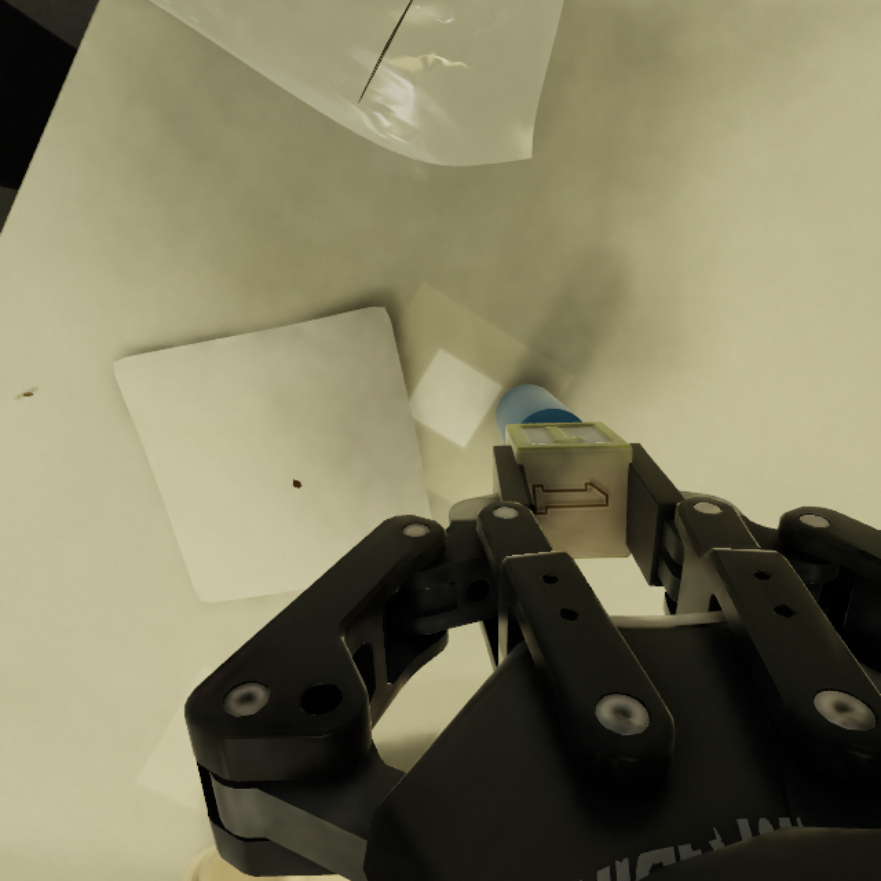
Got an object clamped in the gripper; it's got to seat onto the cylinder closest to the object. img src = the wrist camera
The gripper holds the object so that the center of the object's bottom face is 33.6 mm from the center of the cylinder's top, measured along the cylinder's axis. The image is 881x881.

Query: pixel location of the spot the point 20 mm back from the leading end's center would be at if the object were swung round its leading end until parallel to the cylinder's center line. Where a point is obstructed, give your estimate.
(568, 492)
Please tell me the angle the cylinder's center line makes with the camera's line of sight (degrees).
18
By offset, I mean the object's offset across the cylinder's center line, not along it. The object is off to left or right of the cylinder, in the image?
Left
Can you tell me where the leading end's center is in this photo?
(554, 471)
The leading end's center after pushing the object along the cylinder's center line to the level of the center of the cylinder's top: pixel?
(536, 444)
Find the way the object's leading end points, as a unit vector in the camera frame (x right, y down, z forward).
[0.01, -0.21, 0.98]
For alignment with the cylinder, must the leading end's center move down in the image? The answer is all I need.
Yes
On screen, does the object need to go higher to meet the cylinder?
No
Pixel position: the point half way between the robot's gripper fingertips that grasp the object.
(562, 478)
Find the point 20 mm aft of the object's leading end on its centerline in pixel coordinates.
(567, 490)
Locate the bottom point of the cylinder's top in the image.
(549, 487)
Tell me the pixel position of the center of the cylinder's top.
(551, 448)
